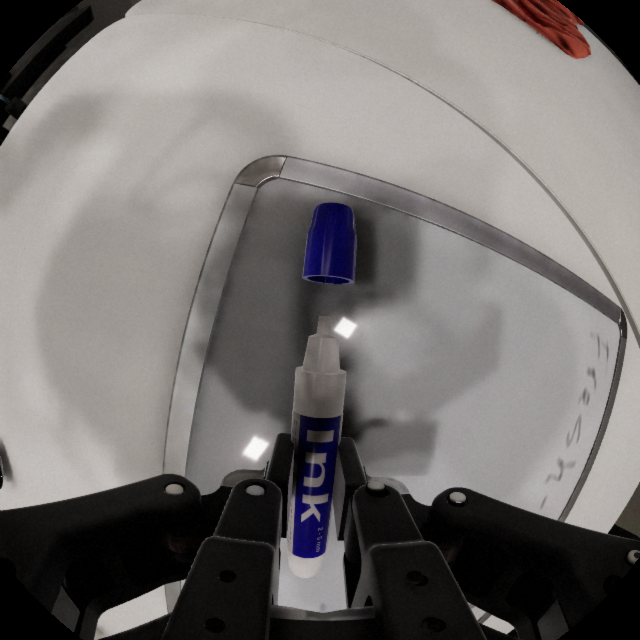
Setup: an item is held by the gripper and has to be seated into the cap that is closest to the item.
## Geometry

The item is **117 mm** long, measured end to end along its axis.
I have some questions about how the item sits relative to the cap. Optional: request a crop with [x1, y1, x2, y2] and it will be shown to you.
[220, 230, 440, 450]
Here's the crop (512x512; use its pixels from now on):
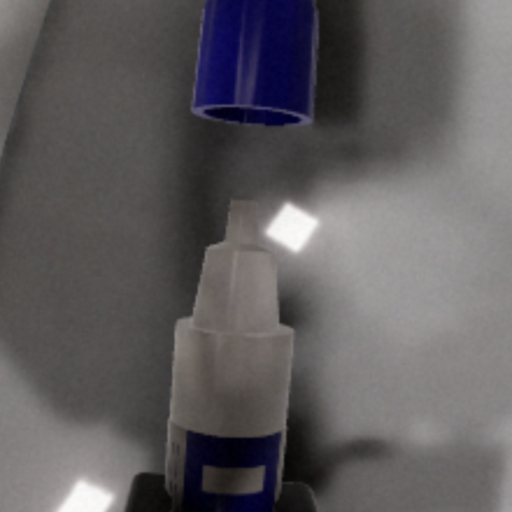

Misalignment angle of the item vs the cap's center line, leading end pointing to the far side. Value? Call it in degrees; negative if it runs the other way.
1

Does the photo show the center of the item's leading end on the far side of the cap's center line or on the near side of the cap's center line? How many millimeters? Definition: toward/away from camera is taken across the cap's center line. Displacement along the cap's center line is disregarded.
Unclear from this view: probably between 10 mm to the near side and 0 mm. I'd look again from closer, or from another side.

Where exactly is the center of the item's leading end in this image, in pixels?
x=244, y=200

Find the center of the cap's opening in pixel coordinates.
x=252, y=116

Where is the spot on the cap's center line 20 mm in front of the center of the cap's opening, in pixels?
x=240, y=248

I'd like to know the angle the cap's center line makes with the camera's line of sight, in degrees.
81°

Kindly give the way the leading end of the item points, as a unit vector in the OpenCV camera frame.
[0.08, -1.00, 0.03]

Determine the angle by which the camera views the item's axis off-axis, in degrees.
87°

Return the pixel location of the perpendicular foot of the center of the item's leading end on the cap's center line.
x=244, y=201

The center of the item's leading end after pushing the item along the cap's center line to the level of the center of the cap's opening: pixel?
x=252, y=113
